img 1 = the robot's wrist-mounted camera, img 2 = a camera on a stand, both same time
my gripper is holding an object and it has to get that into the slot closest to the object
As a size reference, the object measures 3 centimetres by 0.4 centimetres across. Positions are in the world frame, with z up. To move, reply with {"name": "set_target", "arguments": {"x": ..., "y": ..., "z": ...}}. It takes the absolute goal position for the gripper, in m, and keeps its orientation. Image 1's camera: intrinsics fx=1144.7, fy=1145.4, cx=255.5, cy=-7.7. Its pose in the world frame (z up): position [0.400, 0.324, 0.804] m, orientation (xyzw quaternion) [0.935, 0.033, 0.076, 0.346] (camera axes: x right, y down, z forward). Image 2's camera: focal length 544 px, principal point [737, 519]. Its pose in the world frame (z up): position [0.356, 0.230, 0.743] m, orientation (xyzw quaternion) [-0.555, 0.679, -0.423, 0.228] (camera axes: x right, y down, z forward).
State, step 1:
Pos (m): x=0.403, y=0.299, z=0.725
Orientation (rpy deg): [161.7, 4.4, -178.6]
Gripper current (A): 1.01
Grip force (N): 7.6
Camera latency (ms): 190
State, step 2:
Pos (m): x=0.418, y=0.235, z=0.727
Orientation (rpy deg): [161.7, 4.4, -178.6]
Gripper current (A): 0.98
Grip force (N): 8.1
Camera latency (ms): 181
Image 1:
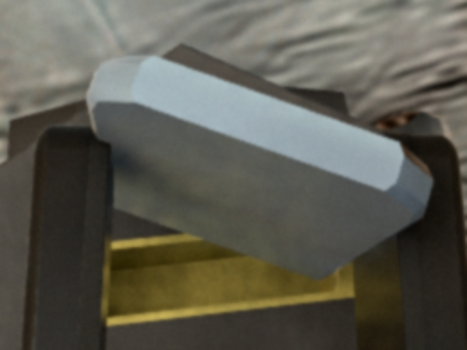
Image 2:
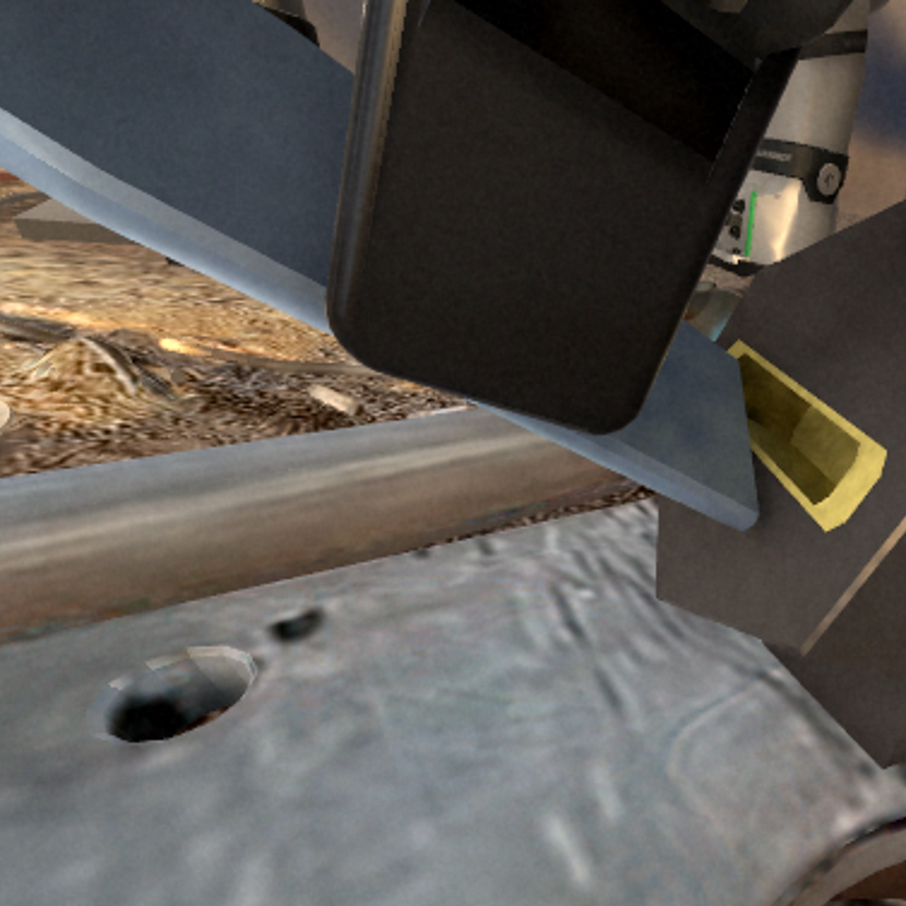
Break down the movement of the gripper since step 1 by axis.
x=0.015, y=-0.064, z=0.002
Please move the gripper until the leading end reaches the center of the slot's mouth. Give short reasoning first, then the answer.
Now at x=0.418, y=0.235, z=0.727
Move by x=-0.002, y=-0.004, z=0.004
x: 0.418 - 0.002 = 0.416
y: 0.235 - 0.004 = 0.231
z: 0.727 + 0.004 = 0.731
Final answer: {"name": "set_target", "arguments": {"x": 0.416, "y": 0.231, "z": 0.731}}
